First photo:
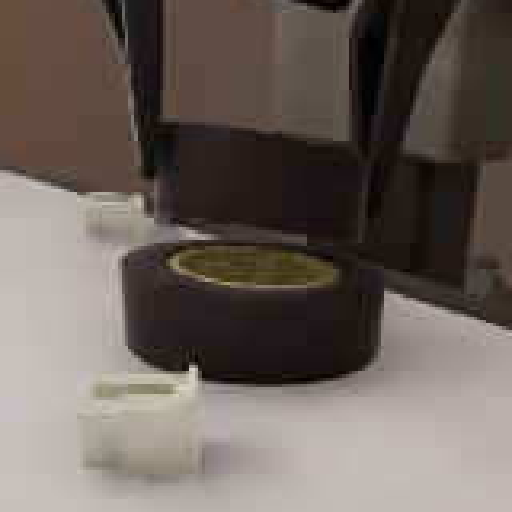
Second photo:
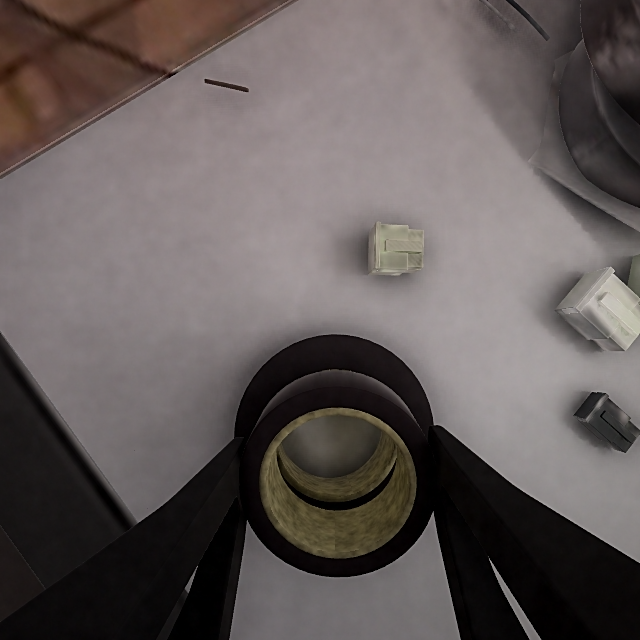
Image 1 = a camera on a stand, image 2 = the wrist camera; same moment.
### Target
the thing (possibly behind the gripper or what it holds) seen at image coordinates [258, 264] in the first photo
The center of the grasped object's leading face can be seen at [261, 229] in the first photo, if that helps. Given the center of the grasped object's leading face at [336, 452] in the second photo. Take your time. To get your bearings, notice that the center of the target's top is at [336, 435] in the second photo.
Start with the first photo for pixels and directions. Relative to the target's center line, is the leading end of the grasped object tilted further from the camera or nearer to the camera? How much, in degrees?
Nearer, 10°

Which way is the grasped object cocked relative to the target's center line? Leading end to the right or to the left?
Left

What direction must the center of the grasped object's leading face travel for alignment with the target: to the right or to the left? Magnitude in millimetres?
Left, 0.5 mm

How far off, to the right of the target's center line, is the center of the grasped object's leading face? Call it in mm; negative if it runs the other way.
0.5

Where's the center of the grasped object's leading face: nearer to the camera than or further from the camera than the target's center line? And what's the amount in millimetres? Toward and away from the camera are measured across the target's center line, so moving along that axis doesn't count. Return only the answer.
Further, 3.3 mm

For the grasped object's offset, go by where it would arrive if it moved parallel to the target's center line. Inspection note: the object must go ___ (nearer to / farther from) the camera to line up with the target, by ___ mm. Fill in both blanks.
Nearer to, 3.3 mm
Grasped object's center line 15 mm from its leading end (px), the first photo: [267, 163]
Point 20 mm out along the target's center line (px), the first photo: [259, 177]
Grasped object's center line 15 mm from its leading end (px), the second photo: [337, 477]
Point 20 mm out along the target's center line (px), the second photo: [344, 451]
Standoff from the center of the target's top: 7.8 mm
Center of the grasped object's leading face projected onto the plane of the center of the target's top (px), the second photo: [333, 446]
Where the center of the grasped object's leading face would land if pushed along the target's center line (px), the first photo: [260, 261]
